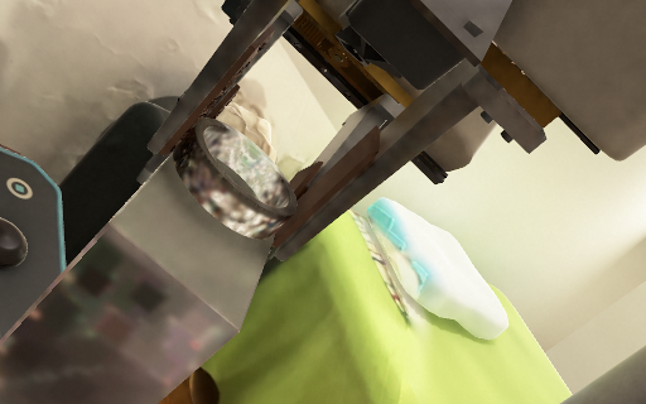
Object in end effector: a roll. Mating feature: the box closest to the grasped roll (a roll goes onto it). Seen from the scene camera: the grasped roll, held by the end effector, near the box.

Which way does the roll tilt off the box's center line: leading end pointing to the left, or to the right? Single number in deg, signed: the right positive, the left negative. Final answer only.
1
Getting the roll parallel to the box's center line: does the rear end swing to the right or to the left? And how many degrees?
1 deg right
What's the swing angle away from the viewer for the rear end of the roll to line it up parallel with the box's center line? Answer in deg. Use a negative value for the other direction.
-1
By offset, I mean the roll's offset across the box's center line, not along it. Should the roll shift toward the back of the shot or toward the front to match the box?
Toward the front
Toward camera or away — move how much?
6 mm toward the camera.
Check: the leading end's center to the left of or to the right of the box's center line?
Left
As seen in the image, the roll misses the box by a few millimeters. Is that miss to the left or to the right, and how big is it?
To the left, 3 mm
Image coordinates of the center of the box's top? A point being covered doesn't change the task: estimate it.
(219, 207)
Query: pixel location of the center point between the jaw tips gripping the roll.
(229, 186)
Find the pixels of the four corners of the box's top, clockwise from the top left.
(202, 120), (289, 199), (243, 333), (107, 219)
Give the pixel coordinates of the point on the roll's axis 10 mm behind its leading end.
(244, 169)
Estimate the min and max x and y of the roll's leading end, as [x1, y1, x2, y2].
[171, 141, 274, 240]
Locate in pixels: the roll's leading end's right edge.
(273, 234)
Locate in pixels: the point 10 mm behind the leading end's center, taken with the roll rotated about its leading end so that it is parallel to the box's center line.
(245, 170)
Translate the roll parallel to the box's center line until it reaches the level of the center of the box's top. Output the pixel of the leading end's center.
(218, 196)
